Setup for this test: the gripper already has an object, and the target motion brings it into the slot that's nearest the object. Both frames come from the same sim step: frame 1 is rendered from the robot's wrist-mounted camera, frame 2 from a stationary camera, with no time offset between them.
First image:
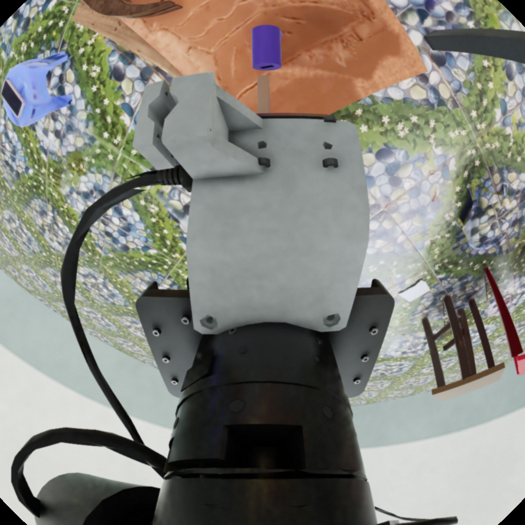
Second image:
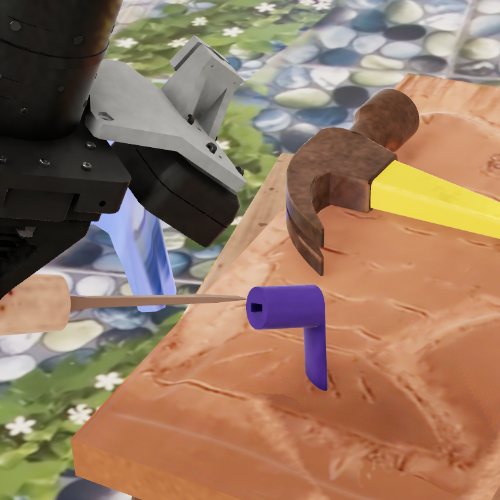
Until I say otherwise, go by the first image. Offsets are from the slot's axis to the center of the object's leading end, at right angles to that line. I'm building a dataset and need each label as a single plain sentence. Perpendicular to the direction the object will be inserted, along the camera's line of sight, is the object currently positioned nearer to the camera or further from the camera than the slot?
It is positioned nearer to the camera.
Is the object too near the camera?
Yes
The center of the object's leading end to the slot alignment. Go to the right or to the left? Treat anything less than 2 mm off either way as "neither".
Right
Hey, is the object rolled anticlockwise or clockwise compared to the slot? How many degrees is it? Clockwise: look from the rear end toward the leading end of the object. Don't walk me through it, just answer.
Clockwise, 4 degrees
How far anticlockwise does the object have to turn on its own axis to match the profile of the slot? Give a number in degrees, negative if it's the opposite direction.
4
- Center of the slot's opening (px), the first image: x=266, y=66
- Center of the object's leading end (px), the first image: x=263, y=75
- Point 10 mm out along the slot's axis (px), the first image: x=267, y=81
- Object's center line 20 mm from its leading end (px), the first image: x=263, y=105
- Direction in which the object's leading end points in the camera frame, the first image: [-0.02, -0.88, -0.48]
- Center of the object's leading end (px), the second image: x=241, y=297
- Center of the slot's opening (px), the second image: x=256, y=308
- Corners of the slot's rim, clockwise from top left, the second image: x=251, y=302, x=262, y=304, x=262, y=313, x=251, y=311
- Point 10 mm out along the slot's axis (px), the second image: x=235, y=309
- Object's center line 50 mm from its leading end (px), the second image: x=132, y=300
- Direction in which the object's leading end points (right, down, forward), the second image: [0.87, -0.01, 0.50]
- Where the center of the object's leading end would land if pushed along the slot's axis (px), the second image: x=256, y=297
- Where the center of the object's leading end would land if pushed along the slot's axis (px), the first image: x=262, y=65
